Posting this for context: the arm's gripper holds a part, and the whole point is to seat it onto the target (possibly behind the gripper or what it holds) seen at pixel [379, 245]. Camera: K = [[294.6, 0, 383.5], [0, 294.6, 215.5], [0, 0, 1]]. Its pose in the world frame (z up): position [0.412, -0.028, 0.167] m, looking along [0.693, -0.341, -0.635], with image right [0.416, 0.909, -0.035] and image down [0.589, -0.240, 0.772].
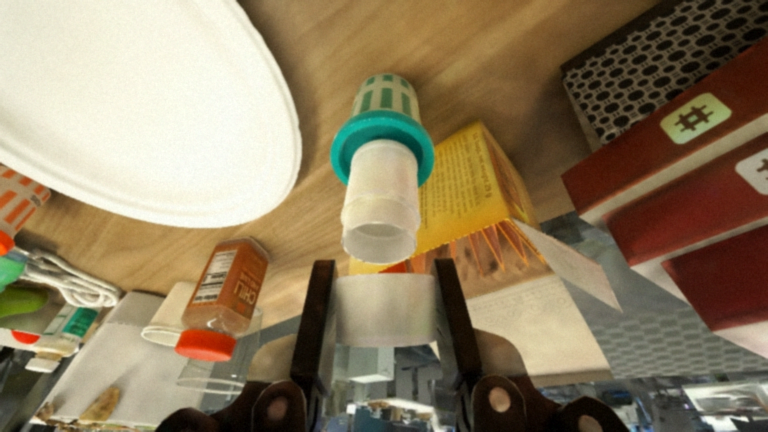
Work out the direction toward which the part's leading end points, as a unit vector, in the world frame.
[-0.37, 0.11, -0.92]
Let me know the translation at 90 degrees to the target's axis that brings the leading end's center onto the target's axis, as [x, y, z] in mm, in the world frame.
[4.9, -5.6, 0.0]
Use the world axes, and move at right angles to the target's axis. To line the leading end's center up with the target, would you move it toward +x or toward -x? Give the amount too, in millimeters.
4.9 mm +x
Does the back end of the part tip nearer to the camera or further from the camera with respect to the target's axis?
further
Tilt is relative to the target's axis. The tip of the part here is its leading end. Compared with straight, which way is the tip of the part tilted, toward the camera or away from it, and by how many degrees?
Toward the camera, 22°
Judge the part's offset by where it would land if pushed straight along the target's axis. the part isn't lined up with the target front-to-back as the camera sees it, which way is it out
forward, toward the camera
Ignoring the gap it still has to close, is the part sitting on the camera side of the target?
Yes
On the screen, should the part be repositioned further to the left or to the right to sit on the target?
It should be repositioned further to the left.
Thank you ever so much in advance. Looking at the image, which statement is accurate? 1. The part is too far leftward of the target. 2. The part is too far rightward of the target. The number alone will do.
2
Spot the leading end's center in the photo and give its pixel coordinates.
(385, 278)
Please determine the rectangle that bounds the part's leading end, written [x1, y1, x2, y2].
[336, 272, 434, 282]
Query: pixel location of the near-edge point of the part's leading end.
(388, 272)
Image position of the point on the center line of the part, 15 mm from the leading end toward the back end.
(386, 325)
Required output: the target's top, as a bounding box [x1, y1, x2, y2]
[341, 222, 416, 265]
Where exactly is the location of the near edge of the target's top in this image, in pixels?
(379, 222)
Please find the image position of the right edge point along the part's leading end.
(433, 277)
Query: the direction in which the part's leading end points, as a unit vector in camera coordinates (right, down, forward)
[-0.02, -0.96, 0.29]
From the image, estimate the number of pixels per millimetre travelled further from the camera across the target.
1.4
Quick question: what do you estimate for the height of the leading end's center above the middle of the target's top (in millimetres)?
17.5
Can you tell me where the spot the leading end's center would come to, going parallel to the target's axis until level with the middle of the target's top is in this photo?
(386, 235)
